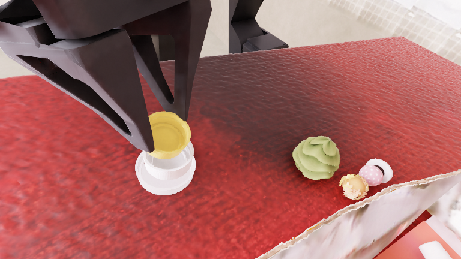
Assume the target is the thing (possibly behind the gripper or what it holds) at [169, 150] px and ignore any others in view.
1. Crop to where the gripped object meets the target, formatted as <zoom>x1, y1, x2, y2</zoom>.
<zoom>130, 80, 240, 190</zoom>
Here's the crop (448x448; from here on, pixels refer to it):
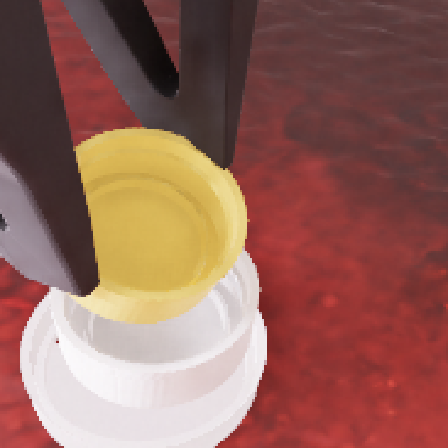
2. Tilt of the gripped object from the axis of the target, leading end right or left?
left
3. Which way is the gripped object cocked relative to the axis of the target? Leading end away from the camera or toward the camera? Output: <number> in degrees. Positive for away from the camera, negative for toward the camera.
14
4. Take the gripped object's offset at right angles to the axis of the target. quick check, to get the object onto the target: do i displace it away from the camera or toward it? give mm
toward the camera, 6 mm
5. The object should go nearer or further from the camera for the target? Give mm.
Nearer, 6 mm.
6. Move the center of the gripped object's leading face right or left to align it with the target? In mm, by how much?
right, 3 mm
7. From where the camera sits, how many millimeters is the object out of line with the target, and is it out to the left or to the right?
3 mm, to the left
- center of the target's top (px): [158, 287]
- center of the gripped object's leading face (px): [136, 245]
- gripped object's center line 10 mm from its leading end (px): [147, 218]
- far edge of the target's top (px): [155, 212]
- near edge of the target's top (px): [160, 373]
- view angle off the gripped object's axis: 28 deg
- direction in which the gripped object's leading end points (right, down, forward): [-0.41, 0.48, 0.77]
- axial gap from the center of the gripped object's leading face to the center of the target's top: 4 mm
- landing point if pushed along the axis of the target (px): [137, 261]
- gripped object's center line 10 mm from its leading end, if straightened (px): [135, 206]
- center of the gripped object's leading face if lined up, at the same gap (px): [158, 271]
